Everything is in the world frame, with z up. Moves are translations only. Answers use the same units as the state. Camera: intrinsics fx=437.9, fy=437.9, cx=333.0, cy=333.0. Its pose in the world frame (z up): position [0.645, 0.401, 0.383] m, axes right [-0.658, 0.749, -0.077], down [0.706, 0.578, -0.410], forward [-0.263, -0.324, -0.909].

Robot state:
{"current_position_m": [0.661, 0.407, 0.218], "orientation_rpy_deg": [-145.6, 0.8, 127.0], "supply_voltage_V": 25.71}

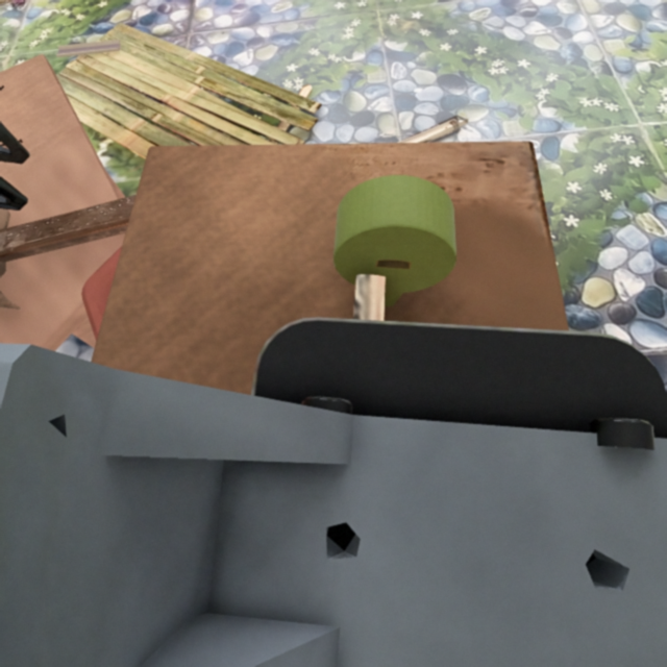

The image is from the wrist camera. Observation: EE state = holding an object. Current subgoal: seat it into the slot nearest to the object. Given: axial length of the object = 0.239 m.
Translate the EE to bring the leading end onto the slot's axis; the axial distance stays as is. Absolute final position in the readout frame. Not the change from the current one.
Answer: [0.655, 0.415, 0.225]
